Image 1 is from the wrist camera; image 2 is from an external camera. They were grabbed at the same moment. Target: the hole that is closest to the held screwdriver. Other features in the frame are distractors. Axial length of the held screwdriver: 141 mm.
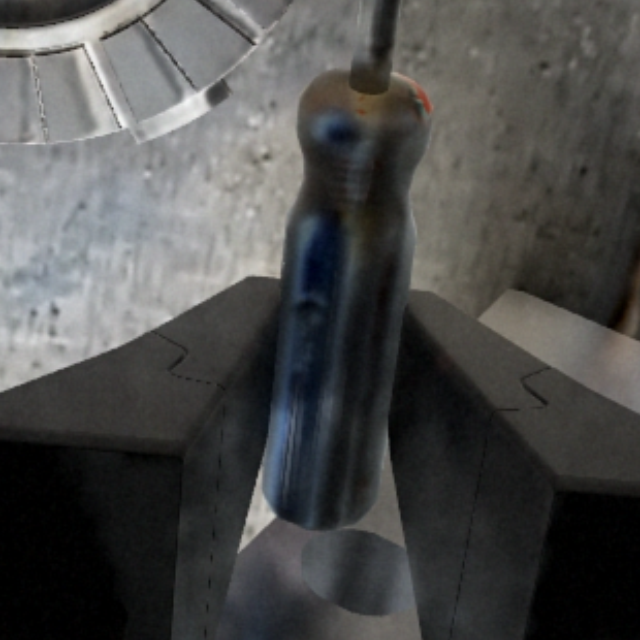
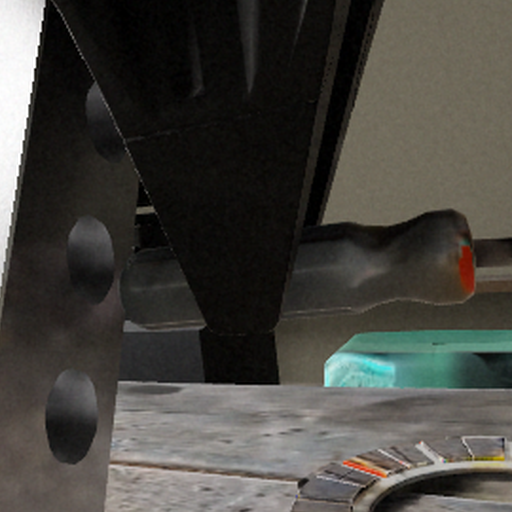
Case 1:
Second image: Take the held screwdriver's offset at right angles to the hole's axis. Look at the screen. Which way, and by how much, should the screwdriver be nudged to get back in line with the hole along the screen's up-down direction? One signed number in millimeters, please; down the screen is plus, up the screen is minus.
-6.0 mm
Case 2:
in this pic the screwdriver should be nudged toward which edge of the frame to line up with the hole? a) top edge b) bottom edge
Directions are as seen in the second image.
a
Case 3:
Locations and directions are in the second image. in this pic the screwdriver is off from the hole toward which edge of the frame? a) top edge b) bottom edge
b
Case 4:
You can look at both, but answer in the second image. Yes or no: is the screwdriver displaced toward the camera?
No
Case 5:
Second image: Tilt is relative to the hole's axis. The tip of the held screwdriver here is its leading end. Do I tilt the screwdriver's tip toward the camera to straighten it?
No.
